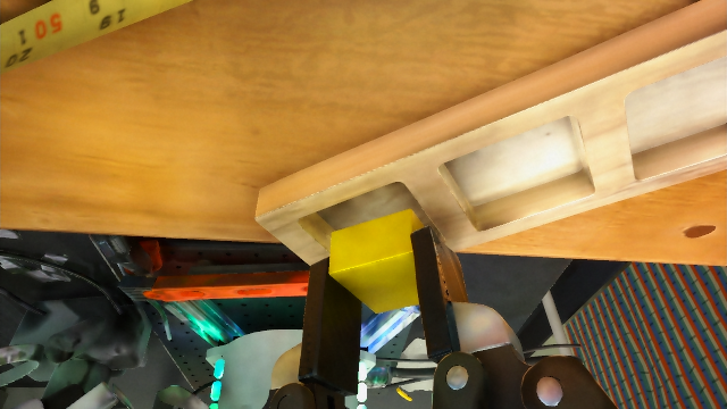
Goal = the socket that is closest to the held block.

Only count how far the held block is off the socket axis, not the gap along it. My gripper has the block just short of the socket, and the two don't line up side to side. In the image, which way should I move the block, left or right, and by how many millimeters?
Left, 6 mm
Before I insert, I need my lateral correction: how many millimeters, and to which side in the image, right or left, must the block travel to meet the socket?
6 mm, left
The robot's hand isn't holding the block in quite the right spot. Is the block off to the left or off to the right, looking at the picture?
It's off to the right.
